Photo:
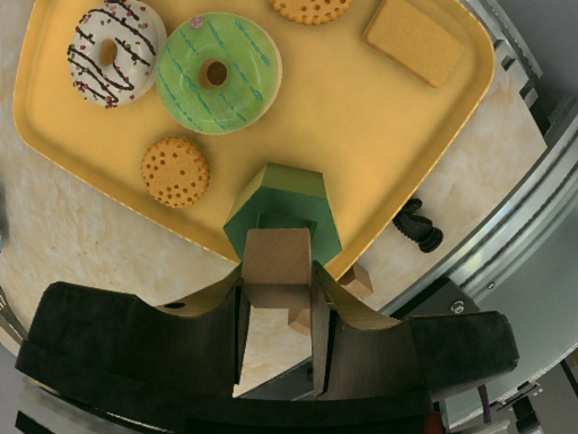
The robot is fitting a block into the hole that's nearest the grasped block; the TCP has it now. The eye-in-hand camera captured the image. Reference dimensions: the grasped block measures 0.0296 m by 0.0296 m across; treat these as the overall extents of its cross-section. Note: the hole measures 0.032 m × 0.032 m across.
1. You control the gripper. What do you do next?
Swing the block's tail end 21° toward the viewer, pivoting on its leading end. Turn it 16° clockwise, as seen from its tail end. Move the block 4.5 mm away from the viewer. Then guide it straight in.
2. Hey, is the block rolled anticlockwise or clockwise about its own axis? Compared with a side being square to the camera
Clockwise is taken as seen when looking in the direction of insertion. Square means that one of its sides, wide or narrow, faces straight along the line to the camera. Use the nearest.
anticlockwise
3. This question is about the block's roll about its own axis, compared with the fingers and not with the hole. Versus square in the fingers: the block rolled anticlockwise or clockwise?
anticlockwise
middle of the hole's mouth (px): [283, 240]
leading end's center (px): [281, 245]
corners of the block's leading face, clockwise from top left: [247, 228], [309, 227], [311, 259], [259, 260]
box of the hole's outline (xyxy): [251, 210, 318, 267]
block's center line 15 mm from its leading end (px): [279, 270]
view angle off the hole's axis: 35°
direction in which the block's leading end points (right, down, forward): [0.05, -0.77, 0.64]
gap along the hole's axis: 10.7 mm
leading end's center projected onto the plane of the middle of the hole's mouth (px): [282, 233]
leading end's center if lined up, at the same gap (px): [282, 252]
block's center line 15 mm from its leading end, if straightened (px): [279, 263]
